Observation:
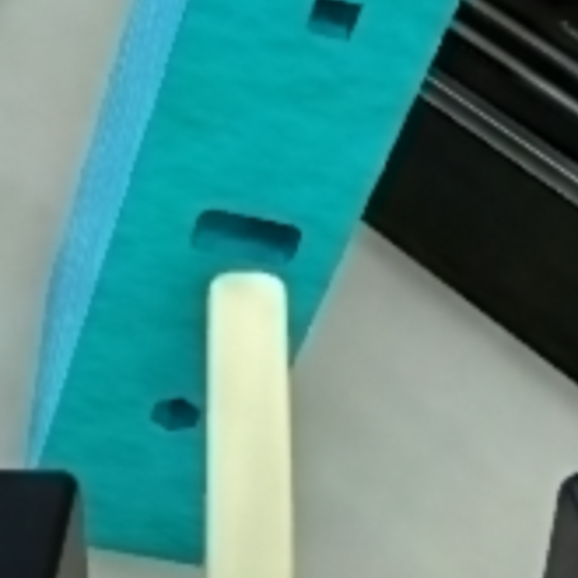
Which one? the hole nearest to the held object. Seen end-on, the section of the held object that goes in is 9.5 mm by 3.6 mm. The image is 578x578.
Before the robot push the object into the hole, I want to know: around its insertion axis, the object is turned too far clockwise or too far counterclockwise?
Too far counterclockwise
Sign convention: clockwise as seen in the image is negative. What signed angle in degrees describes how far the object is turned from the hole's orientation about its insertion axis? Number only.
14
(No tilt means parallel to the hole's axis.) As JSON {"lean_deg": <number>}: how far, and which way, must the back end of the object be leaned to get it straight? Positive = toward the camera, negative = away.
{"lean_deg": 18}
